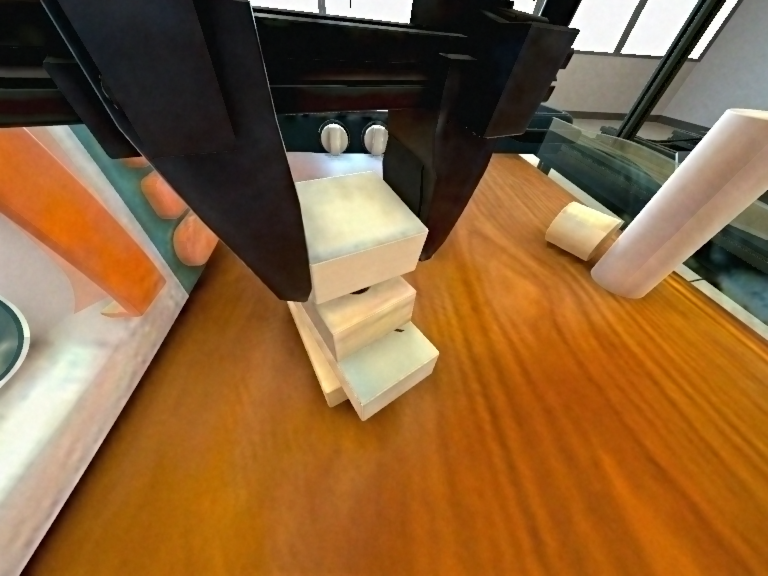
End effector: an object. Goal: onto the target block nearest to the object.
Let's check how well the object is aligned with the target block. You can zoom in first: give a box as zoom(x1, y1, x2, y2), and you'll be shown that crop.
zoom(230, 130, 460, 360)
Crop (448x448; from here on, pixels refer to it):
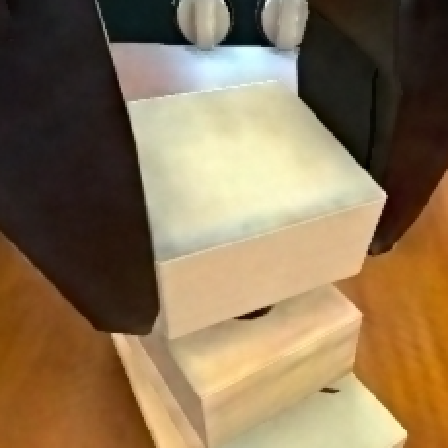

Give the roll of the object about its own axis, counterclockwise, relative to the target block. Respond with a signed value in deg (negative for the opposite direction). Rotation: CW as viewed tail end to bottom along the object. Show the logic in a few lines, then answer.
Across its bottom, its midline runs from x=130, y=263 to x=313, y=211
Matched to the target block, that would run from x=134, y=270 to x=309, y=206
So it's rolled about 6° clockwise
Final answer: -6

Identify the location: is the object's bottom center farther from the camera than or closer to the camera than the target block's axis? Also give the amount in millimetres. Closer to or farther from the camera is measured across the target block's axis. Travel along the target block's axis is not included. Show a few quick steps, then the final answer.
Bottom at x=229, y=235, target block at x=241, y=296
Gap along the axis ≈ 11.0 mm
Pushed straight on, it lands at x=233, y=287
Its miss has a component of 9.8 px farther from the camera
Scale that way ≈ 4.06 px/mm
Offset = 9.8 / 4.06 = 2.4 mm
Final answer: Farther, 2.4 mm

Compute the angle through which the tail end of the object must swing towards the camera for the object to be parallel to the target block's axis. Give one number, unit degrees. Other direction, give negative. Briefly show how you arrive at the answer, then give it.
If it were straight, the object would be seen about 53° from end-on
It's seen about 45° from end-on
Its tail end leans 53 - 45 = 8° closer to the camera, so its bottom points farther from the camera
Final answer: -8

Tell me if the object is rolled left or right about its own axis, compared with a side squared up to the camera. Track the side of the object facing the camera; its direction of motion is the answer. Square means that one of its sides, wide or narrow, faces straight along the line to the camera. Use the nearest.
Right

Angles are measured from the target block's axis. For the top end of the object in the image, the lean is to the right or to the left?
right
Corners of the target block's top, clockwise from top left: x=120, y=280, x=270, y=225, x=366, y=313, x=199, y=399
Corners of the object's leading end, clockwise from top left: x=101, y=198, x=273, y=159, x=361, y=273, x=167, y=343
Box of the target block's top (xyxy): [120, 225, 366, 399]
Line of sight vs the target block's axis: 46 degrees
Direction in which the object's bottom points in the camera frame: [-0.14, 0.59, 0.79]
